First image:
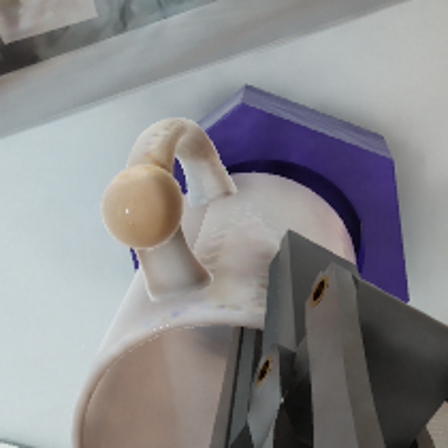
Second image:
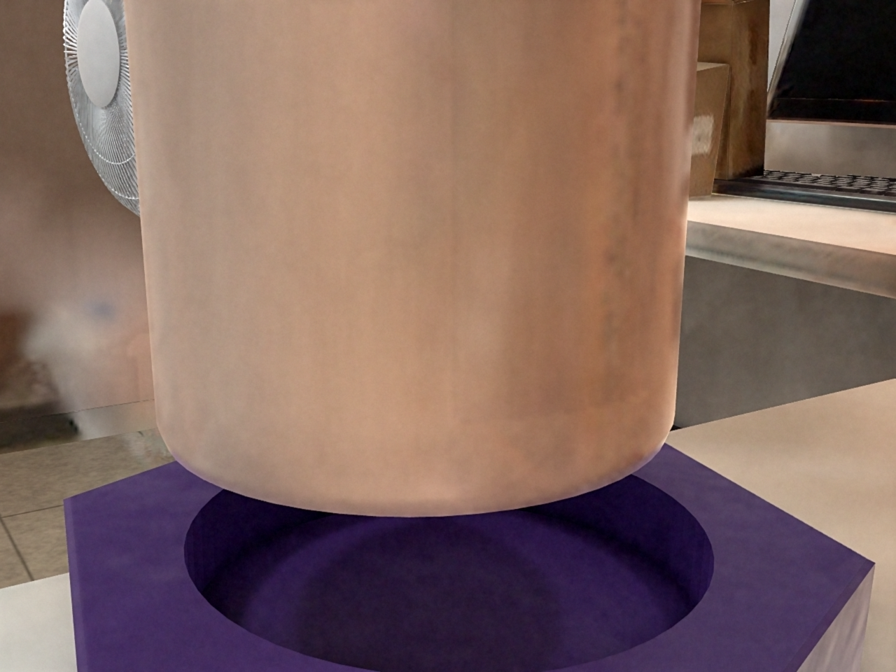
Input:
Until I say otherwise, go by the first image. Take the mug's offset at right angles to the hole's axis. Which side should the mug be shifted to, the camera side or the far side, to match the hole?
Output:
The far side, 4 mm.
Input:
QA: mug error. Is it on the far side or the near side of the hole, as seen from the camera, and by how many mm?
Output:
Near side, 4 mm
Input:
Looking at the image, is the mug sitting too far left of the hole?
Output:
Yes
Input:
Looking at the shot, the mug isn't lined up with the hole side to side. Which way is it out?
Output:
Left
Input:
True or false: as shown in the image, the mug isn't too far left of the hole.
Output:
False
